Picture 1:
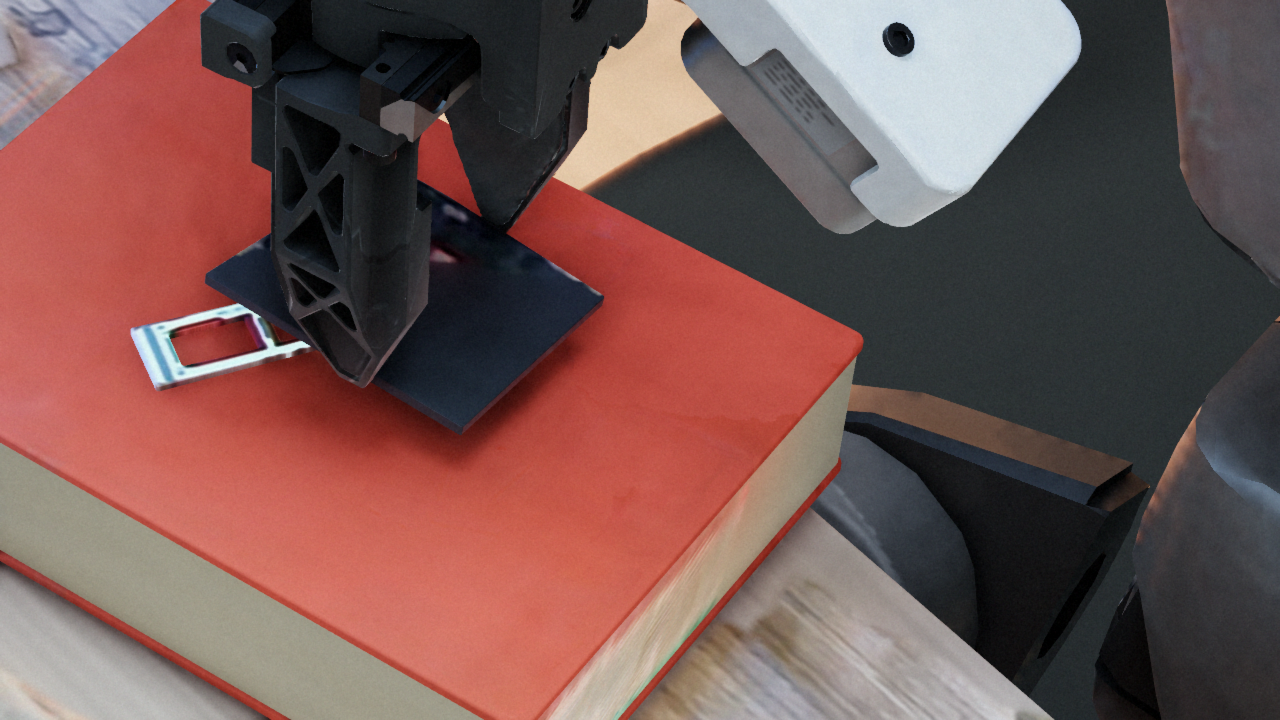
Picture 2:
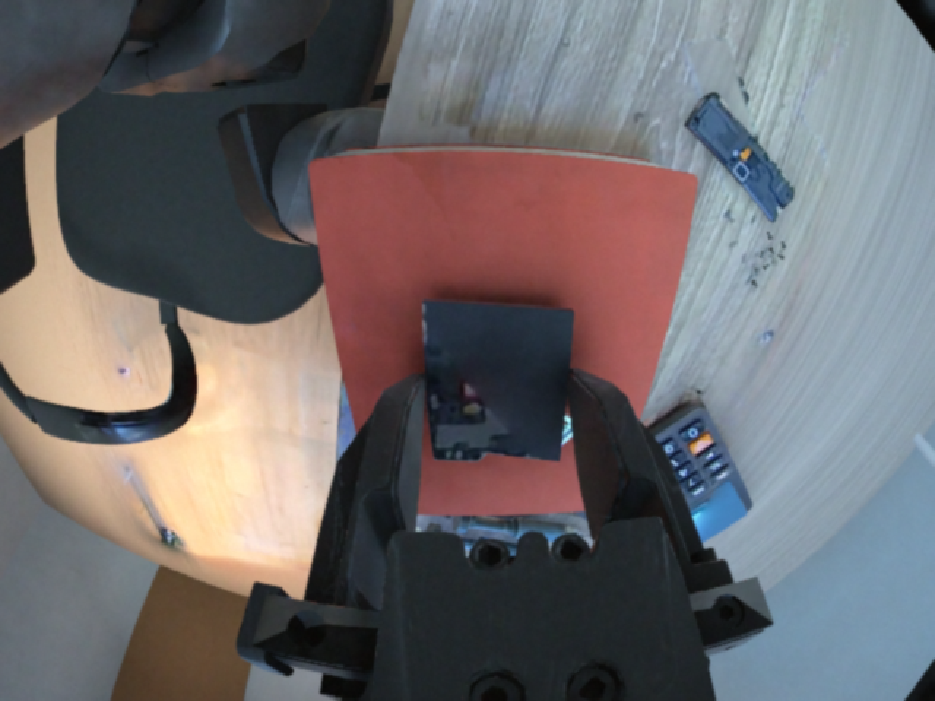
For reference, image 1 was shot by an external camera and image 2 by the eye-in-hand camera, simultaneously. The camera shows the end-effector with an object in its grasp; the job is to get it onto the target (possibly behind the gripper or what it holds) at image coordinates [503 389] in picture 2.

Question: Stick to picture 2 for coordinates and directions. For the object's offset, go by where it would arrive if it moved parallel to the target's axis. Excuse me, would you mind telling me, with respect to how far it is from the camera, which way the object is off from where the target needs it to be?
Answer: Too near the camera

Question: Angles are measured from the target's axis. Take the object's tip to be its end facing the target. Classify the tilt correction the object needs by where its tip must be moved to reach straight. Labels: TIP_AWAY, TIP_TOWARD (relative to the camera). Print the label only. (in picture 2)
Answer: TIP_TOWARD

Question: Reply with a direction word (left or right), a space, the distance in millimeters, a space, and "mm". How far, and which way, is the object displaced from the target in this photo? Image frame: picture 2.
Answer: left 1.1 mm

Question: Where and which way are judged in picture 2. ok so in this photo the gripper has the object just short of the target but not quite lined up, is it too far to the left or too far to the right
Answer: too far to the left

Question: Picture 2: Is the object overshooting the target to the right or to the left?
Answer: left
